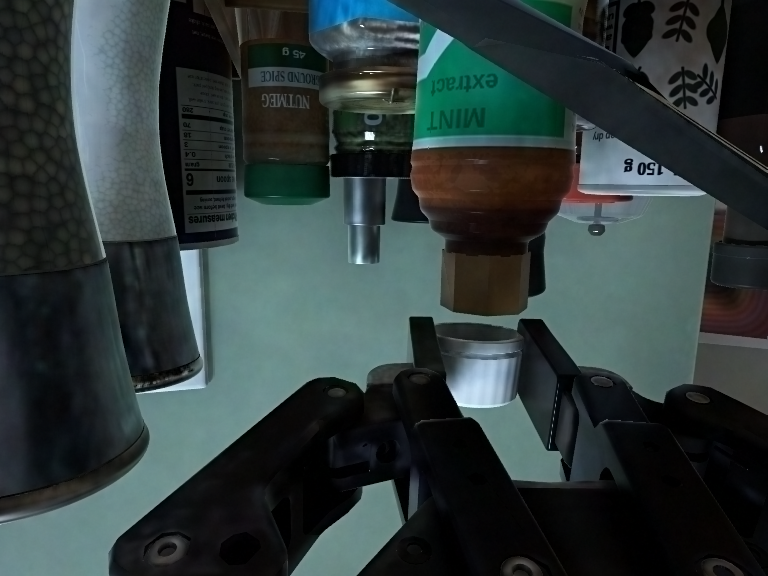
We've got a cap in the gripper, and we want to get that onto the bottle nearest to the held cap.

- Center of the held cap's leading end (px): [473, 331]
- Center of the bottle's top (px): [483, 306]
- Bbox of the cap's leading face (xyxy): [423, 321, 525, 342]
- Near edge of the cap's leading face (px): [472, 342]
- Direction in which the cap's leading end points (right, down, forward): [0.04, -0.99, -0.13]
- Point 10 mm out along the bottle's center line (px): [481, 339]
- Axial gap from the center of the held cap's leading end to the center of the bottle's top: 0.009 m
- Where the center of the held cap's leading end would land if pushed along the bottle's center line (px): [475, 303]
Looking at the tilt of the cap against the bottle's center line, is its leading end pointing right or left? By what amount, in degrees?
1° right
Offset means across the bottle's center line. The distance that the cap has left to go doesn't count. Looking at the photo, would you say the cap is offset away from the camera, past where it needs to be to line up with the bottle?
Yes
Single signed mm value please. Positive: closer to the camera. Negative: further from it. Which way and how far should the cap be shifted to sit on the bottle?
4
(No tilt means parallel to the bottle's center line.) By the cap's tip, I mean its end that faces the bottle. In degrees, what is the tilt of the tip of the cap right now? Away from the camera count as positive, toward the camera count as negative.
+3°
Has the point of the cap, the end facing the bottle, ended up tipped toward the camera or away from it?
Away from it
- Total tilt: 4°
